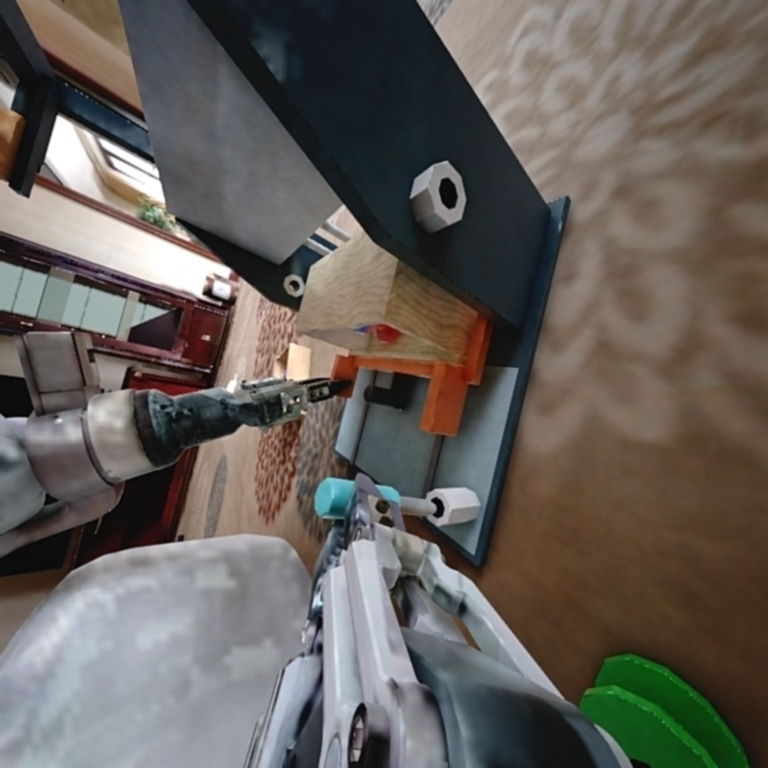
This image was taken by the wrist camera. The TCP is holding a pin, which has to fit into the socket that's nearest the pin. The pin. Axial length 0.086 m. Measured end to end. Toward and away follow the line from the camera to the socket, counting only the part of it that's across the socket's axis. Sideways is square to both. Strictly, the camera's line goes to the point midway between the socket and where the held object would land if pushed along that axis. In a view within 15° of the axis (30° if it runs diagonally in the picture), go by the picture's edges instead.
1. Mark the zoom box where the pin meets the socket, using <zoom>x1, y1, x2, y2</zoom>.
<zoom>370, 450, 470, 550</zoom>
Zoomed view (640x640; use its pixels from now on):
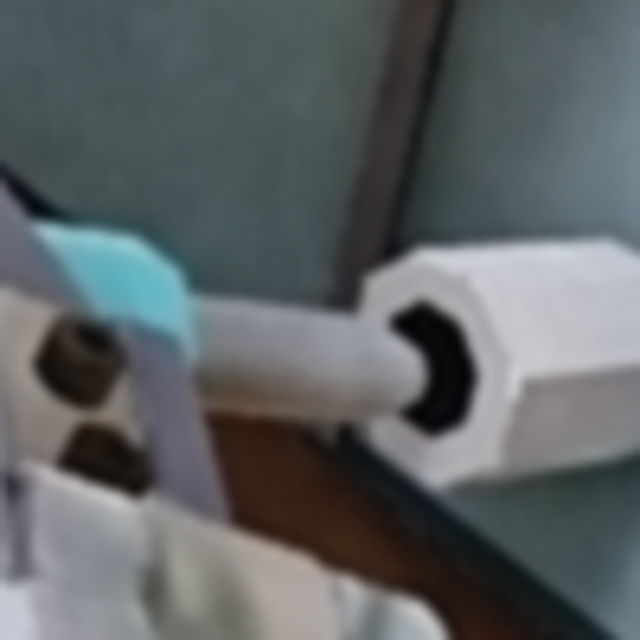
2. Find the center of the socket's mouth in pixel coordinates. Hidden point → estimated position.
(427, 368)
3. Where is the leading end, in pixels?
(408, 374)
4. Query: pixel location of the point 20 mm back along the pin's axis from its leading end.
(280, 361)
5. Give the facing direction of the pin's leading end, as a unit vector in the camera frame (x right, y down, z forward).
[0.75, 0.34, 0.57]
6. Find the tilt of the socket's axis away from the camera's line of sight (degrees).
41
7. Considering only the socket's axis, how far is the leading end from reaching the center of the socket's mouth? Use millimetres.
5.2 mm
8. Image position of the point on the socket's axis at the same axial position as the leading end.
(396, 372)
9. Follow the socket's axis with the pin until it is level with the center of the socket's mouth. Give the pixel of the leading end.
(439, 370)
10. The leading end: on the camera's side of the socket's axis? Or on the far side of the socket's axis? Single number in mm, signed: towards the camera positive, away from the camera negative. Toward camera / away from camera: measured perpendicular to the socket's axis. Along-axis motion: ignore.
+1.7
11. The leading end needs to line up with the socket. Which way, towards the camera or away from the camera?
Away
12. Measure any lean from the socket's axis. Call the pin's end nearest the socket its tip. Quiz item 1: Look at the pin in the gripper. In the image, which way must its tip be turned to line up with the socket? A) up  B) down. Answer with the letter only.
A
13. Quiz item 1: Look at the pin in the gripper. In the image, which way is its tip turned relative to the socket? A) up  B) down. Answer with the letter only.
B
